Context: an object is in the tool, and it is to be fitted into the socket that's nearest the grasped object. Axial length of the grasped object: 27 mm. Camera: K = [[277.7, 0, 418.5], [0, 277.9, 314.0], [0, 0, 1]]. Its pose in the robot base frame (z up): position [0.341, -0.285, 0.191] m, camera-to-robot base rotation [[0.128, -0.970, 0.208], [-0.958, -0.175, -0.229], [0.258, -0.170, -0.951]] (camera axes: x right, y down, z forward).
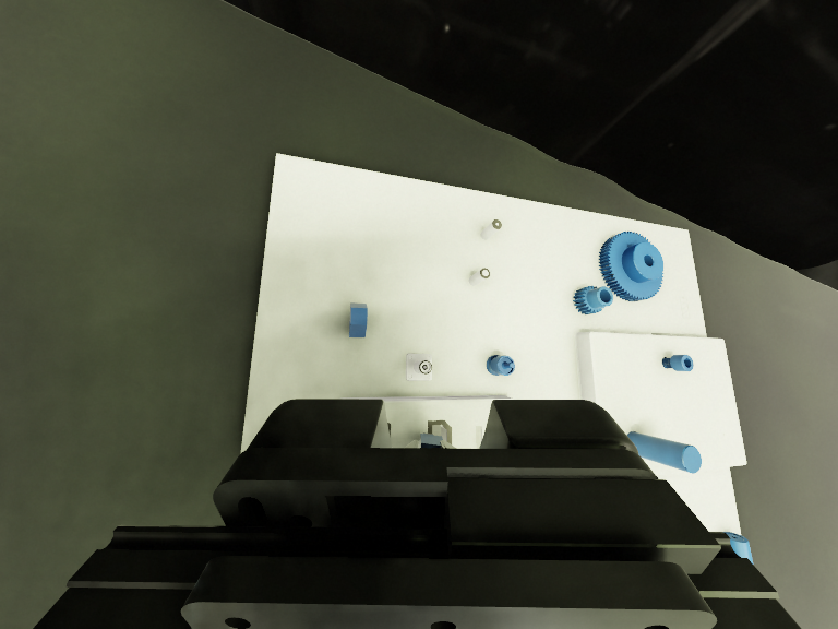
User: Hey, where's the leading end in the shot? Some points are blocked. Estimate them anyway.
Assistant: [428, 447]
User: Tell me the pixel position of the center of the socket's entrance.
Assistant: [439, 440]
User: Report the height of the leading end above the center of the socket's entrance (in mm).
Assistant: 4.5
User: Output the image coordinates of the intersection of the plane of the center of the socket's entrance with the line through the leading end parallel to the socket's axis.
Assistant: [426, 445]
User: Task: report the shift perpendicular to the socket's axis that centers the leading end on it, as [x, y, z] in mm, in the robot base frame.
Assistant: [3.7, -8.4, 0.0]
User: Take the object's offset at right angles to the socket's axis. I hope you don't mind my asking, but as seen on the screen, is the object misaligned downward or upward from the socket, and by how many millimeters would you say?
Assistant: Downward, 2.6 mm
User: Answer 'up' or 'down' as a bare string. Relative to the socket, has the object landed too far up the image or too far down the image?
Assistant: down
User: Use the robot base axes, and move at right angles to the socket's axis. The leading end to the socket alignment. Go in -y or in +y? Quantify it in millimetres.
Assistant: 8.4 mm -y
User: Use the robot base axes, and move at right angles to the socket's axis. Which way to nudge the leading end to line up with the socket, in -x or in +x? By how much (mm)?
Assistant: 3.7 mm +x
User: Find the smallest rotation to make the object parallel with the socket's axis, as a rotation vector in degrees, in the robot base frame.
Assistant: [15, 4, 0]
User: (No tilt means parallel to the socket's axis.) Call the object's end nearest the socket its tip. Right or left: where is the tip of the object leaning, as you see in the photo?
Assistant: right
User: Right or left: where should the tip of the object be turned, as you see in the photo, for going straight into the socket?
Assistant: left
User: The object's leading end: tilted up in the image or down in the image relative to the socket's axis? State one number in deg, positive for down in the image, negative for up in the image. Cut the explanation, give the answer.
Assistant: -2
